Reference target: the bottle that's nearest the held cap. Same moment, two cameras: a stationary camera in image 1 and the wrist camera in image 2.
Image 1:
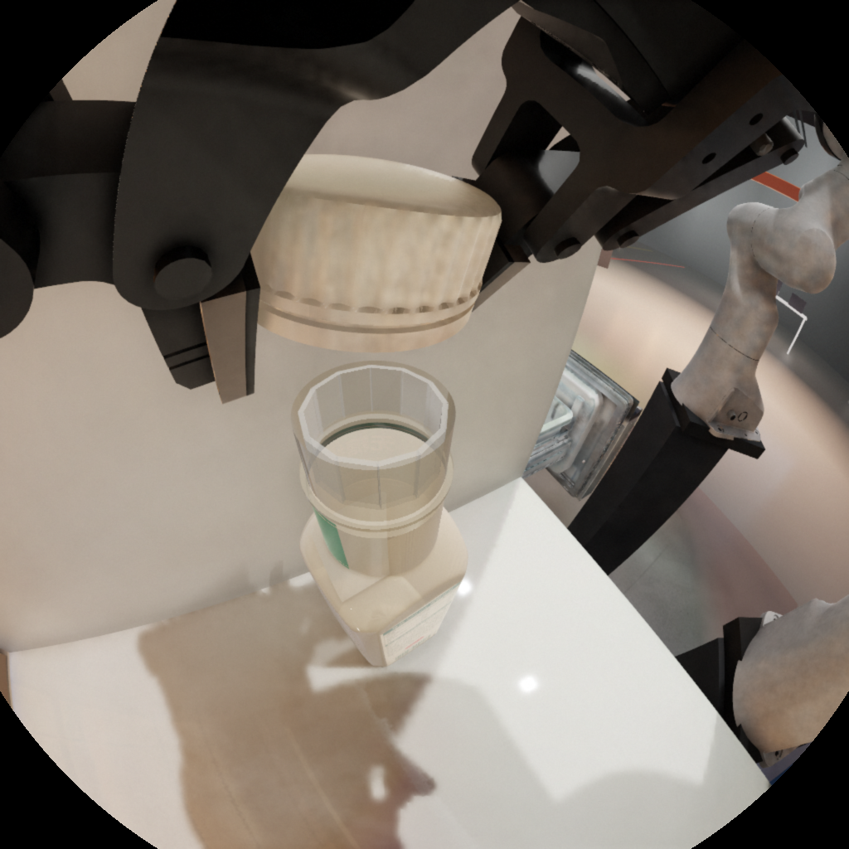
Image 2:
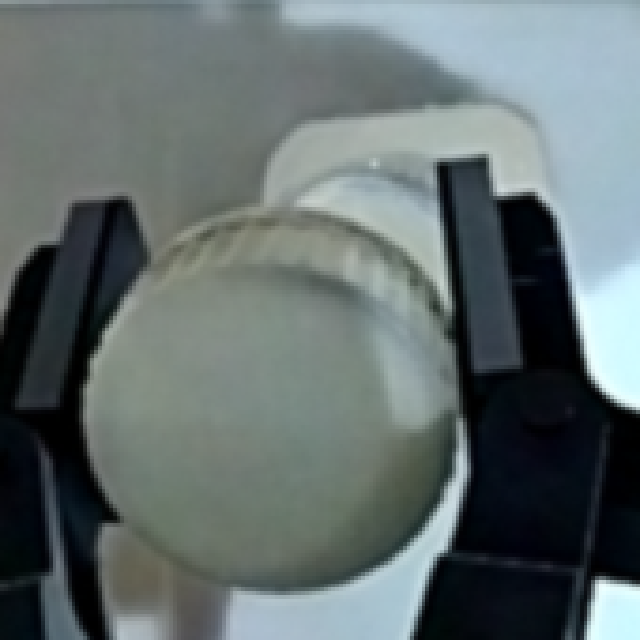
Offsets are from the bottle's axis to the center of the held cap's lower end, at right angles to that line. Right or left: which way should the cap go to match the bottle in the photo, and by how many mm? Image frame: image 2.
Right, 3.5 mm

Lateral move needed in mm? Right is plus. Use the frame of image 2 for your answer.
3.5 mm

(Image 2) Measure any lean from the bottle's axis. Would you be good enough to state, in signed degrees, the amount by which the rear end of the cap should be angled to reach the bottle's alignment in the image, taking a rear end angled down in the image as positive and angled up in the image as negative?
-10.2°

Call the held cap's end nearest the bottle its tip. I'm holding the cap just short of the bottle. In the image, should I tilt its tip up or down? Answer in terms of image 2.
Down

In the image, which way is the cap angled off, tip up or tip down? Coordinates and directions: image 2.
Tip up

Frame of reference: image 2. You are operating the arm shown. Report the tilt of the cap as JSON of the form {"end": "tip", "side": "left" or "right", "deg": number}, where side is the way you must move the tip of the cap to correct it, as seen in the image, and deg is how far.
{"end": "tip", "side": "right", "deg": 5.1}

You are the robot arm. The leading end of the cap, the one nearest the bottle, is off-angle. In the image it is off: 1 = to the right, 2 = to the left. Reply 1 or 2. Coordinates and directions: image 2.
2

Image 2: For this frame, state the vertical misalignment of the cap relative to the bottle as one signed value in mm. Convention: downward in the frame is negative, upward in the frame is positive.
-2.1 mm

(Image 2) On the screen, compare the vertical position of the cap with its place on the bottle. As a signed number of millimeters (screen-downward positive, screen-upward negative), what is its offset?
+2.1 mm
